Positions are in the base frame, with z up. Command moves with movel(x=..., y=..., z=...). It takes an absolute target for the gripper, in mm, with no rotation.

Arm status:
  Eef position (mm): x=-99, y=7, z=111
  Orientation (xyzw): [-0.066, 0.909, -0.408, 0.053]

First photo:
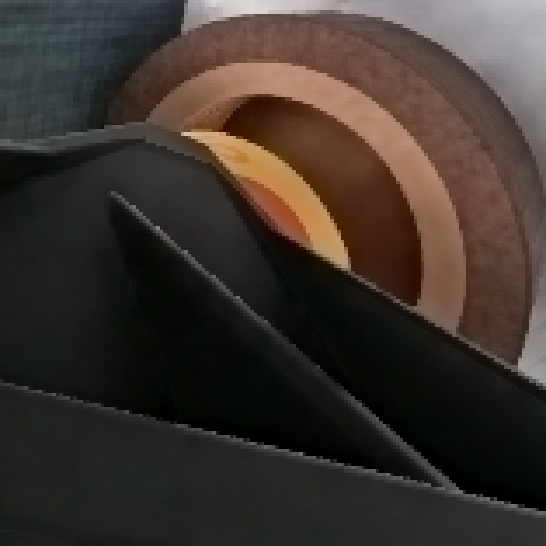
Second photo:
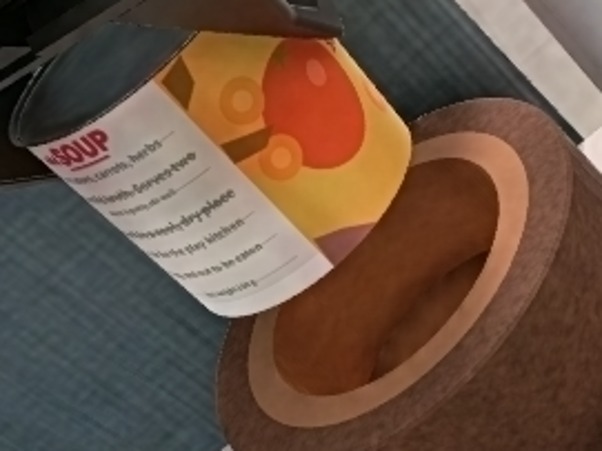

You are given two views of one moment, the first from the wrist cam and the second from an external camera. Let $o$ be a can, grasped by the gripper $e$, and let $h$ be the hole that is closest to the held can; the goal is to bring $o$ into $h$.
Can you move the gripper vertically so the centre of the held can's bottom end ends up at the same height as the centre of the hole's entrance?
movel(x=-99, y=7, z=87)
